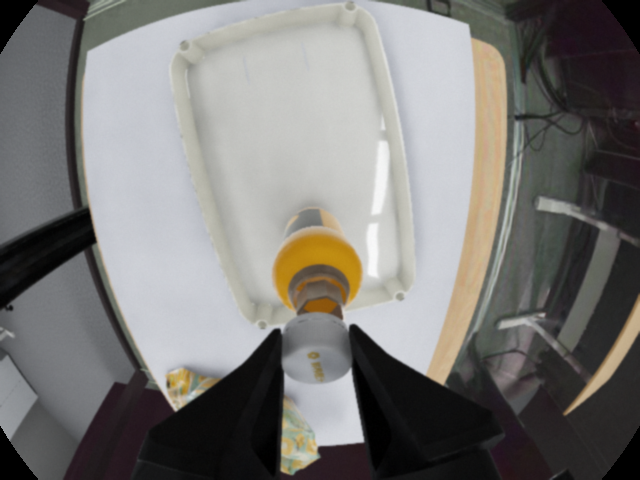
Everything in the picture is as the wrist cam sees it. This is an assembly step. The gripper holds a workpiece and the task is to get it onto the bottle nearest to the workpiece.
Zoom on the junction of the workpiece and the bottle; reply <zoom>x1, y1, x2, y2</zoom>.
<zoom>260, 260, 390, 390</zoom>
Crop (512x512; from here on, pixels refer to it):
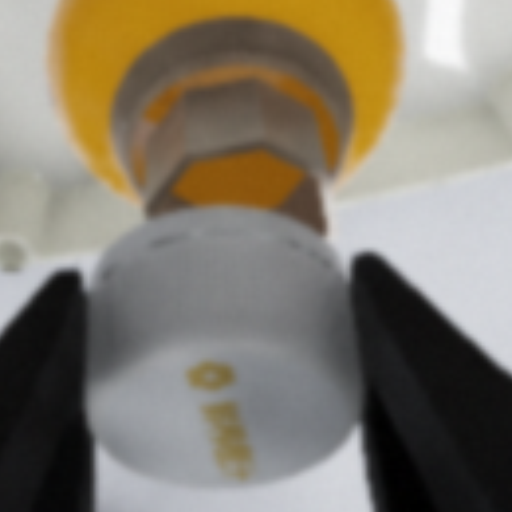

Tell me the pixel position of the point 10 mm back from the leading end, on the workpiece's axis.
(222, 360)

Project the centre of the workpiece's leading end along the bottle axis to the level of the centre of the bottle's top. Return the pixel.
(214, 234)

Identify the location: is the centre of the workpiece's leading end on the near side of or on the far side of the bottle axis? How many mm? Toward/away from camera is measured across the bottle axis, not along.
2 mm to the far side

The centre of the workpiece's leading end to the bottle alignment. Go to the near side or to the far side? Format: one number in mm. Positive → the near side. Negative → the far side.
2

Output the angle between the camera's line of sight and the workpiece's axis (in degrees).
49

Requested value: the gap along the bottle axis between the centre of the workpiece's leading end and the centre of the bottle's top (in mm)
12

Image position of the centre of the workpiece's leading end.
(218, 295)

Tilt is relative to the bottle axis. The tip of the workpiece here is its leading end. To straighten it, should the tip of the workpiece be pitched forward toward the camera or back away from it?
The tip should be pitched back away from the camera.

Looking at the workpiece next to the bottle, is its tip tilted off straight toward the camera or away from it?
Its tip is tilted off toward the camera.

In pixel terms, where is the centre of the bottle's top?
(243, 222)

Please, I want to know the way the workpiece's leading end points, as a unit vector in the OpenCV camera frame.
[-0.05, -0.46, 0.88]
